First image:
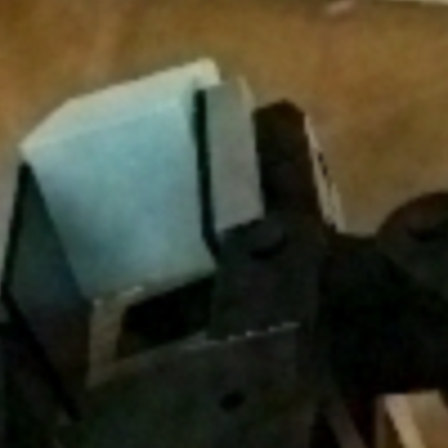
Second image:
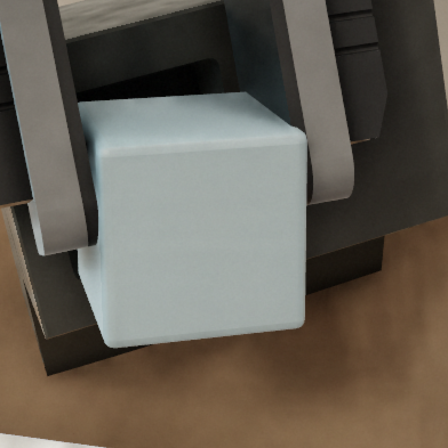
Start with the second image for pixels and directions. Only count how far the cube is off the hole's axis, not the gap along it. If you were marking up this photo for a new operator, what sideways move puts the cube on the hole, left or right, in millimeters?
Left, 0.6 mm
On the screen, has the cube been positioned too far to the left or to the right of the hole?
It has been positioned too far to the right.
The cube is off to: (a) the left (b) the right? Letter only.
b
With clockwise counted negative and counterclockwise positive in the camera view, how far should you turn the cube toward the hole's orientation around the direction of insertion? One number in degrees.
+11°
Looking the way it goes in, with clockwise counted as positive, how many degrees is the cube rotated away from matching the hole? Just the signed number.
+11
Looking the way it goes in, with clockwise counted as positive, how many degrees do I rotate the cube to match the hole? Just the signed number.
-11
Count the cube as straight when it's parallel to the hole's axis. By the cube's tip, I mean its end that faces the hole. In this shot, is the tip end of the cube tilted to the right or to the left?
It's tilted to the right.
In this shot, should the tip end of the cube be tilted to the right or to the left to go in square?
It should be tilted to the left.
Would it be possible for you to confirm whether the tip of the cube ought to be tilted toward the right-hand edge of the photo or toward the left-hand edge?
It ought to be tilted toward the left-hand edge.
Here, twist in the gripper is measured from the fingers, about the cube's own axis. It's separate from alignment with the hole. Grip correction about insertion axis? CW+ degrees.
-6°
